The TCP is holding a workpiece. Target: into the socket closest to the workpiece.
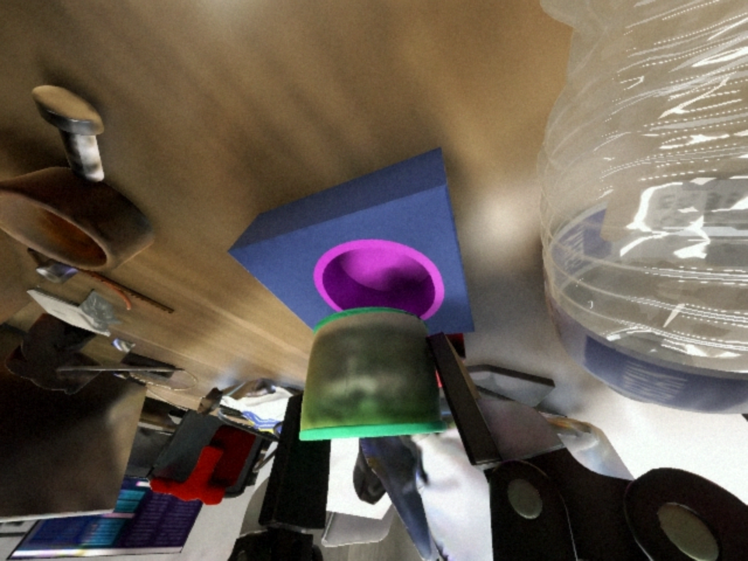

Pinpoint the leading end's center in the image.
(371,334)
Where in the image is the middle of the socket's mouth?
(378,292)
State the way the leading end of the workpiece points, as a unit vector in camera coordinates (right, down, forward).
[-0.04, -0.81, 0.59]
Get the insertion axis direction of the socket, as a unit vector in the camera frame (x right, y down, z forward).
[0.14, -0.74, 0.66]
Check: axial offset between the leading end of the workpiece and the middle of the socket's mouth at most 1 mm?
no
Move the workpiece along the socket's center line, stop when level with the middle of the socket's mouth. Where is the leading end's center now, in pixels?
(376,304)
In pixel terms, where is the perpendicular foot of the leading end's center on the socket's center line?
(373,323)
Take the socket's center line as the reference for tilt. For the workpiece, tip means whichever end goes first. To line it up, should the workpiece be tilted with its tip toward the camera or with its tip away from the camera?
Tilt it 4.7° with its tip away from the camera.
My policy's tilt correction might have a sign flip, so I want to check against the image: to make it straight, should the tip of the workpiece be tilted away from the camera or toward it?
The tip should be tilted away from the camera.
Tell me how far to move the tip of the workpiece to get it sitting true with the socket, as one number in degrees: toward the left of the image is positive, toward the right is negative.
-10.5°
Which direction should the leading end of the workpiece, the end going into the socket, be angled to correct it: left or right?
right
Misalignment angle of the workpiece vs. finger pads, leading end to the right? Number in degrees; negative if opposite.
+11.5
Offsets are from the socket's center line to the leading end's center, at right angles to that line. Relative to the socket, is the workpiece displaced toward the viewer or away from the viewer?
Away from the viewer
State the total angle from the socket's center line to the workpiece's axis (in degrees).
11.5 degrees
